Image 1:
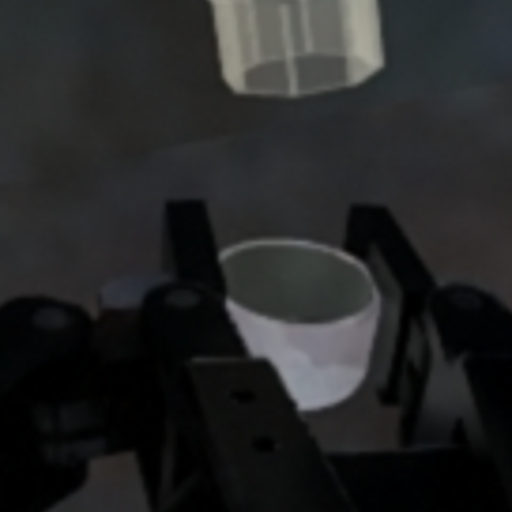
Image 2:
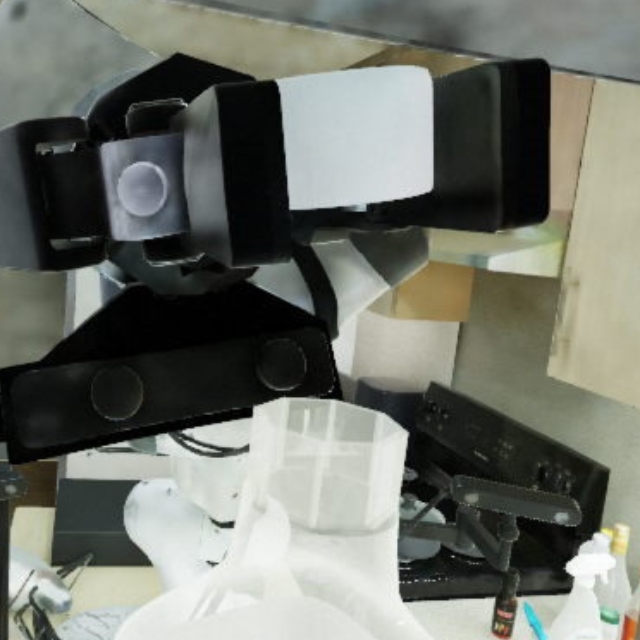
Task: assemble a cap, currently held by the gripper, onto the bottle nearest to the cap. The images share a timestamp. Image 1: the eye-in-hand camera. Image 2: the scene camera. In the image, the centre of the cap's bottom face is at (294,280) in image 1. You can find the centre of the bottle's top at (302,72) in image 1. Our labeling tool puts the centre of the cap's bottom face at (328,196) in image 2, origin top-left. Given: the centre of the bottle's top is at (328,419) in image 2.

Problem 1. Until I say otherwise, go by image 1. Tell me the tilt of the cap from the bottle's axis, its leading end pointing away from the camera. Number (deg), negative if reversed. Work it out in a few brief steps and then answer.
Leading end at (294,280)
10 mm back along its center line: (287,330)
If it were straight, that would be at (298,330)
The difference has a component of 0.7 px away from the camera
At about 2.98 px/mm, that's 0.7 / 2.98 = 0.2 mm
Its rear end leans asin(0.2 / 10) = 1° that way, so its leading end points towards the camera
Final answer: -1
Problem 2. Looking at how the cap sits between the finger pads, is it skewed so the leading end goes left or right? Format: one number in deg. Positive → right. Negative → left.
0
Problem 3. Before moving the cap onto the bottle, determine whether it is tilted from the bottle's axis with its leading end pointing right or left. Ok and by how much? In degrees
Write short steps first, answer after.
Leading end at (294,280)
10 mm back along its center line: (287,330)
If it were straight, that would be at (298,330)
The difference has a component of 11.7 px left
At about 5.71 px/mm, that's 11.7 / 5.71 = 2.0 mm
Its rear end leans asin(2.0 / 10) = 12° that way, so its leading end points right
Final answer: 12° right
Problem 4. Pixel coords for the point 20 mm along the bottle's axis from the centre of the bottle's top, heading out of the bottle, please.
(314,191)
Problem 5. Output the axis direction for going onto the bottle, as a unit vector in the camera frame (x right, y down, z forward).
[-0.17, -0.93, -0.32]
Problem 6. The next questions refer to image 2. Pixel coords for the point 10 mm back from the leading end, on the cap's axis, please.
(324,129)
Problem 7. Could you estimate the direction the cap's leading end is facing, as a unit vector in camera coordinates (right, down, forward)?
[0.11, 0.96, 0.24]
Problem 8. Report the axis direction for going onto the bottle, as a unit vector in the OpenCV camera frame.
[-0.08, 0.98, 0.15]
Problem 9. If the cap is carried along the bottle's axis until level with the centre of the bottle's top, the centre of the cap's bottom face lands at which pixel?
(303,420)
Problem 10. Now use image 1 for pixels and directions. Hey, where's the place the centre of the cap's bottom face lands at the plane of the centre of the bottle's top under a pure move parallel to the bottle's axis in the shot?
(272,75)
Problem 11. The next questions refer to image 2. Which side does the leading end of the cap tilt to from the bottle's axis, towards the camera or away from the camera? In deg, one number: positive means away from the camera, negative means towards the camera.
8
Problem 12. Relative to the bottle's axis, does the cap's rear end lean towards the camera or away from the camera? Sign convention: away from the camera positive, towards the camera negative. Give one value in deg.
-8
